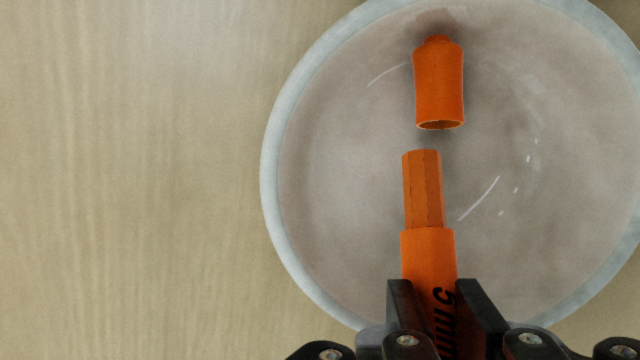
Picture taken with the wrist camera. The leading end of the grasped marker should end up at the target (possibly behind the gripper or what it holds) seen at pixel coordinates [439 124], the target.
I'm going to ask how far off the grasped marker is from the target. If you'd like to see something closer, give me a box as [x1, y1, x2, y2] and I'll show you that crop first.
[240, 40, 490, 290]
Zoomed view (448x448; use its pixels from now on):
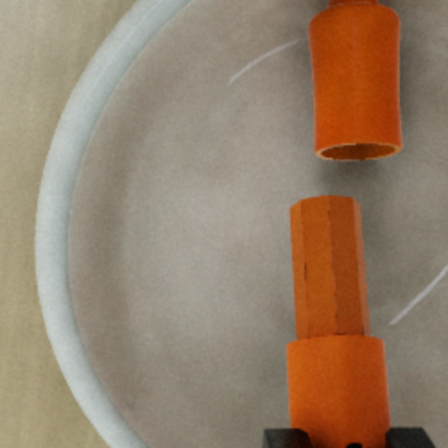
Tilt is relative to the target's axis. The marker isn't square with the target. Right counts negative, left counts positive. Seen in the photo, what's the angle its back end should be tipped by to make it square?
2°
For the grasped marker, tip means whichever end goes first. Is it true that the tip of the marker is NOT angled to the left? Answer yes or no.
no
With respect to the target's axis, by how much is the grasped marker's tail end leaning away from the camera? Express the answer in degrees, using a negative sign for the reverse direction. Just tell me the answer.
-10
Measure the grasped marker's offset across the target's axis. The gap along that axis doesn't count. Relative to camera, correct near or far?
Far
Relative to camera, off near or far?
Near
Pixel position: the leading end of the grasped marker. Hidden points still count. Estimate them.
(324, 206)
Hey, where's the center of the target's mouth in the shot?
(357, 151)
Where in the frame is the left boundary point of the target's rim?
(320, 153)
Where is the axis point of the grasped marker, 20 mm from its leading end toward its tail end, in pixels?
(331, 307)
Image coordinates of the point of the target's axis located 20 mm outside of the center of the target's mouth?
(361, 249)
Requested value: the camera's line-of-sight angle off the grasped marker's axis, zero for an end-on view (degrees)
71
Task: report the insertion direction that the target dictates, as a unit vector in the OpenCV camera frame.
[-0.01, -0.99, 0.11]
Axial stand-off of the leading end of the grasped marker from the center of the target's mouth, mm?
12.6 mm
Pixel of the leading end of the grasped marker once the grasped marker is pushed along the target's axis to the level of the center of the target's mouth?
(322, 142)
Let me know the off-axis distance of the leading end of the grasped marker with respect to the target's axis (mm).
12.3
